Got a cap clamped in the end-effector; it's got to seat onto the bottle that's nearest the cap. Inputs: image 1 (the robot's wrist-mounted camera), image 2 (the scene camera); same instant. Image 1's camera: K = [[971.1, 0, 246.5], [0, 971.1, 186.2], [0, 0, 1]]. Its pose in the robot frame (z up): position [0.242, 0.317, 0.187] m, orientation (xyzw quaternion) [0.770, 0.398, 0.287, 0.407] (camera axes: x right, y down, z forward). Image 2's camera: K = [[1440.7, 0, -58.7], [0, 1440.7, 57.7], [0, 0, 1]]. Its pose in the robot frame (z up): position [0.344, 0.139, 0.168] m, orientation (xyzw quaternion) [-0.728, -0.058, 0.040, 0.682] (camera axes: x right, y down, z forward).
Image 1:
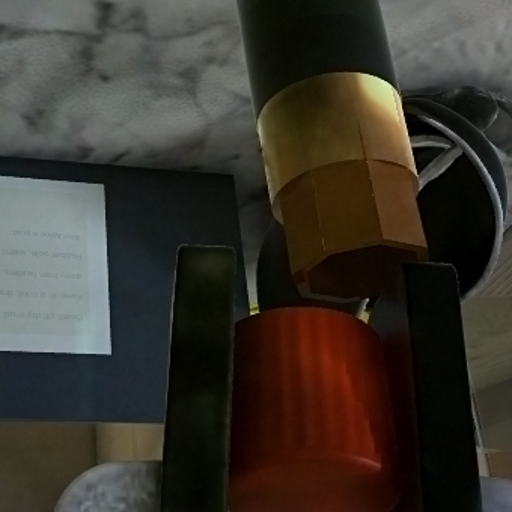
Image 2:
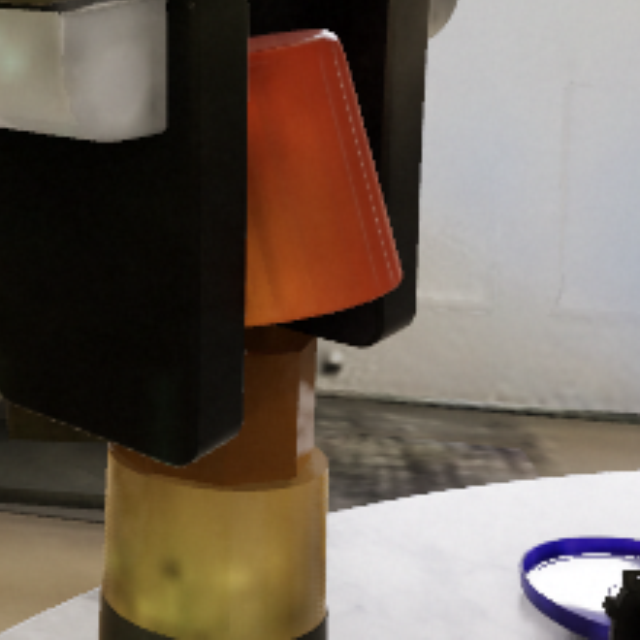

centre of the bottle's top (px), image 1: (361, 272)
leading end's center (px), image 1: (298, 352)
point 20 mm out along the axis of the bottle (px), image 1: (391, 423)
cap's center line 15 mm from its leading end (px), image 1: (305, 457)
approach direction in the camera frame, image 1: [-0.12, -0.86, 0.50]
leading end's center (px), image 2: (261, 294)
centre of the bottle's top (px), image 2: (213, 330)
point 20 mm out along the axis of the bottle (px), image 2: (221, 120)
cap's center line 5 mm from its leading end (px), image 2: (251, 237)
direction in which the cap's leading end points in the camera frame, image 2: [0.17, 0.99, 0.02]
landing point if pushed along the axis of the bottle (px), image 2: (258, 368)
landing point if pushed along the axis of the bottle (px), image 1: (291, 308)

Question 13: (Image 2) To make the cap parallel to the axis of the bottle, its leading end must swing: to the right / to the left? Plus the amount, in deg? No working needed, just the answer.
11° left

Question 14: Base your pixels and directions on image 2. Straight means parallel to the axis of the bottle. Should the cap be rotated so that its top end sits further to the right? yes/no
yes

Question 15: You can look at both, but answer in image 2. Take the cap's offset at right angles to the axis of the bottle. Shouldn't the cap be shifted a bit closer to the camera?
No

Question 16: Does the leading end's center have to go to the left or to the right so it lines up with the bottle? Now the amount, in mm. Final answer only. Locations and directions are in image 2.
4.1 mm left

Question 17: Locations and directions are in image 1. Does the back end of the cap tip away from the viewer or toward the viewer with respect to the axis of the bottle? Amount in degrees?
11° toward
